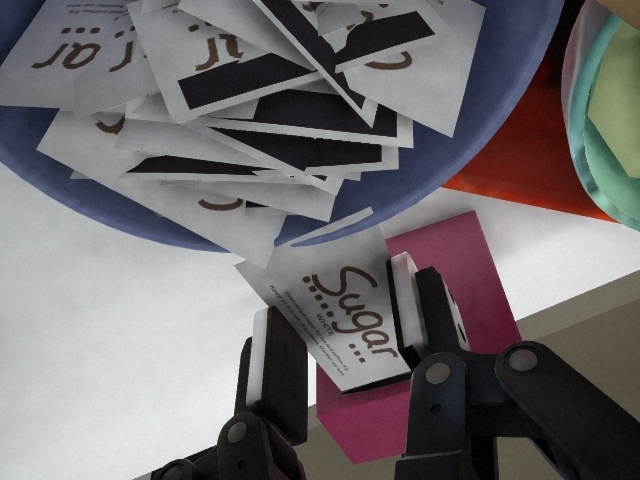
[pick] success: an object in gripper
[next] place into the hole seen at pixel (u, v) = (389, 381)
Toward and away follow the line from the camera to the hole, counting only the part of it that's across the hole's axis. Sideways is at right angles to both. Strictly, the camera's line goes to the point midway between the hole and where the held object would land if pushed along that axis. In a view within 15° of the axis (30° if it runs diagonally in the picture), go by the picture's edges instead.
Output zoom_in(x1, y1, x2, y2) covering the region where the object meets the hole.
zoom_in(210, 190, 500, 480)
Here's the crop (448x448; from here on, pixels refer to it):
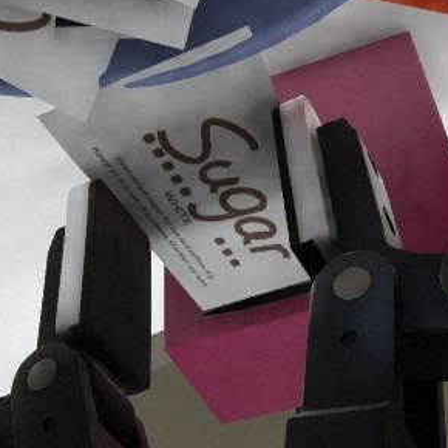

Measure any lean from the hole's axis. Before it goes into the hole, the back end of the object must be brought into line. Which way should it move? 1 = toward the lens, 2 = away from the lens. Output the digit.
1

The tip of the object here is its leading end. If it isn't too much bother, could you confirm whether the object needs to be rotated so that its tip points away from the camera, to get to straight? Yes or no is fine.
Yes

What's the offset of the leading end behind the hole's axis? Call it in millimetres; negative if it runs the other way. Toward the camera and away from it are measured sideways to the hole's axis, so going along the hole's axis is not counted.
-7
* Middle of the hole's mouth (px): (277, 295)
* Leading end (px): (273, 289)
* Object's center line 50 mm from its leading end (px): (173, 127)

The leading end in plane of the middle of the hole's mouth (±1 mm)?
No
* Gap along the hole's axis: 11 mm
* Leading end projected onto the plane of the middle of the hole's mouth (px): (289, 316)
